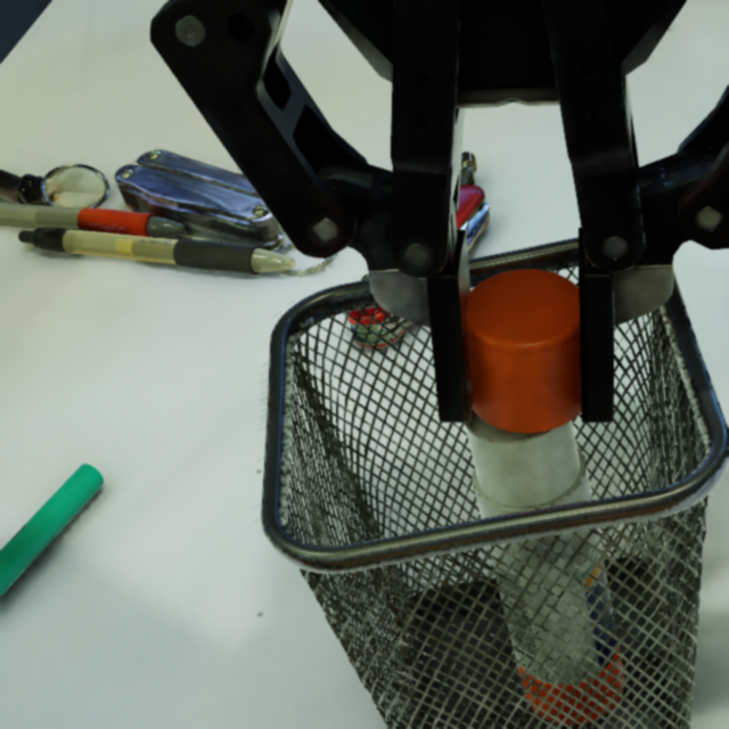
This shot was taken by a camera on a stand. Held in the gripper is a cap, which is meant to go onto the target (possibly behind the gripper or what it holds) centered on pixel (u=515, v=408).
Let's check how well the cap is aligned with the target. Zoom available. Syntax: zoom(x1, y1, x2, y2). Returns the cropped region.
zoom(440, 260, 660, 480)
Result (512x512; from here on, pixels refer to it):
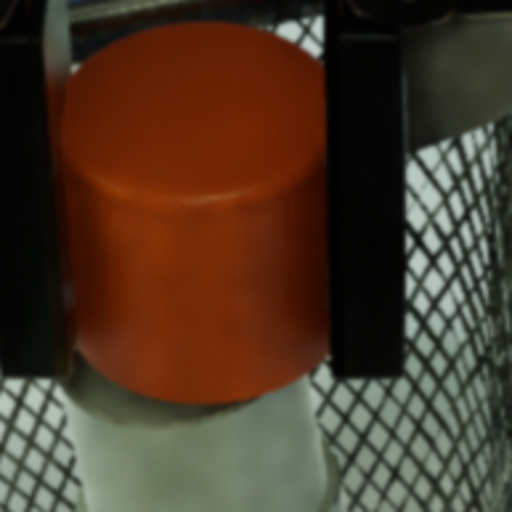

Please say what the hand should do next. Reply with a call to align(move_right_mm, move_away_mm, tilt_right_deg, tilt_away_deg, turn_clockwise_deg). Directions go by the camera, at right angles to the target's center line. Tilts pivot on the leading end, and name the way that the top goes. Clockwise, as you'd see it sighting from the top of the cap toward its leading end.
align(-3.8, -2.2, -6, 4, 0)

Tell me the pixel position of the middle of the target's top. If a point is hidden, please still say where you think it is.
(176, 346)

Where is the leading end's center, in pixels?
(208, 306)

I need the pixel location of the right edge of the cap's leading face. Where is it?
(349, 288)

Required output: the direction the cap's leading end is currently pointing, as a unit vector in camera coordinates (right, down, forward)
[0.12, 0.74, 0.66]

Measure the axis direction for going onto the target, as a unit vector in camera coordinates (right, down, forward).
[0.22, 0.77, 0.60]

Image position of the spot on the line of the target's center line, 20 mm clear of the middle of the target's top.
(142, 185)

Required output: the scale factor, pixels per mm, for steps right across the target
10.3

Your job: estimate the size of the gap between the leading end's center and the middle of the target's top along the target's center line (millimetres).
2 mm

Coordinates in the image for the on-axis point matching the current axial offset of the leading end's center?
(172, 328)

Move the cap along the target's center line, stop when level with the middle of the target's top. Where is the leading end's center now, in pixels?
(211, 324)

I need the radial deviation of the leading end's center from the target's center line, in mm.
4 mm
